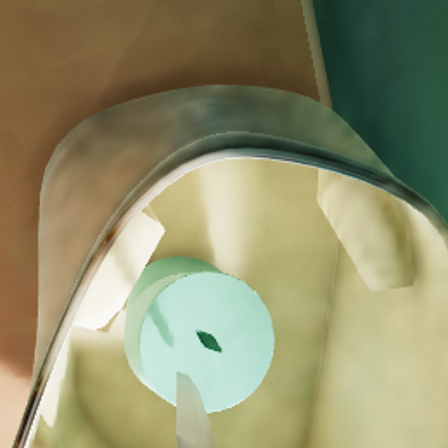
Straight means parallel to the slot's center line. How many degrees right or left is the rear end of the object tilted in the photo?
12° left.
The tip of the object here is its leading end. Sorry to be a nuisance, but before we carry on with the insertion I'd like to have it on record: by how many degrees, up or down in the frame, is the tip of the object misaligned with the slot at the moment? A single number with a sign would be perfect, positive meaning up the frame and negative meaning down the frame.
+3°
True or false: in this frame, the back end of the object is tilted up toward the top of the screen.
False
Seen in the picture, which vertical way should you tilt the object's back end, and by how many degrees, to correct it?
Up, 3°
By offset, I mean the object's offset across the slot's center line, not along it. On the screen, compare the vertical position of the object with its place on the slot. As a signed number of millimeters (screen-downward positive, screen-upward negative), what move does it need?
-11 mm
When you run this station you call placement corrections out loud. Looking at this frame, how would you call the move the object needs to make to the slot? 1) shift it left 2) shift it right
2
